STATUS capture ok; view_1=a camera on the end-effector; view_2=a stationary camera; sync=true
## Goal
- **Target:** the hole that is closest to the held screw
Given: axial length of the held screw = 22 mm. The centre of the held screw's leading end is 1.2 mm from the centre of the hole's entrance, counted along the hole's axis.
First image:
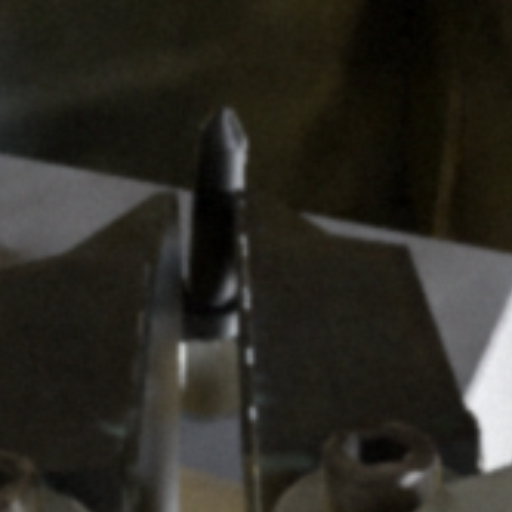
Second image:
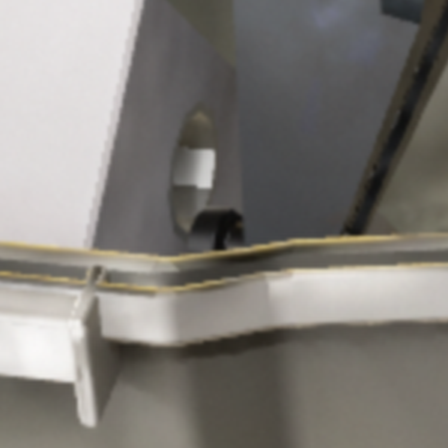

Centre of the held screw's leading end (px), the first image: (208, 320)
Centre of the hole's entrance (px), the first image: (211, 374)
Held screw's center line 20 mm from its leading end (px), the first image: (221, 127)
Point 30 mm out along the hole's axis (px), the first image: (198, 65)
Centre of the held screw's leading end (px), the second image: (202, 243)
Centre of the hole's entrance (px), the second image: (193, 172)
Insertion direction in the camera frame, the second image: [-0.92, -0.11, 0.37]
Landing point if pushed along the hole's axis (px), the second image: (191, 241)
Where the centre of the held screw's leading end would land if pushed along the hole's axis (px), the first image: (208, 331)

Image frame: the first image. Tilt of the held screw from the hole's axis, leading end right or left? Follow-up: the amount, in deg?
Left, 6°

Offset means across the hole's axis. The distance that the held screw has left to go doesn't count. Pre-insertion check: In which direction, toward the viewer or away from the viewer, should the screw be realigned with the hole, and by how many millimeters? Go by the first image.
Toward the viewer, 6.7 mm

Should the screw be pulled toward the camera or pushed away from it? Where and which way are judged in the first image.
pulled
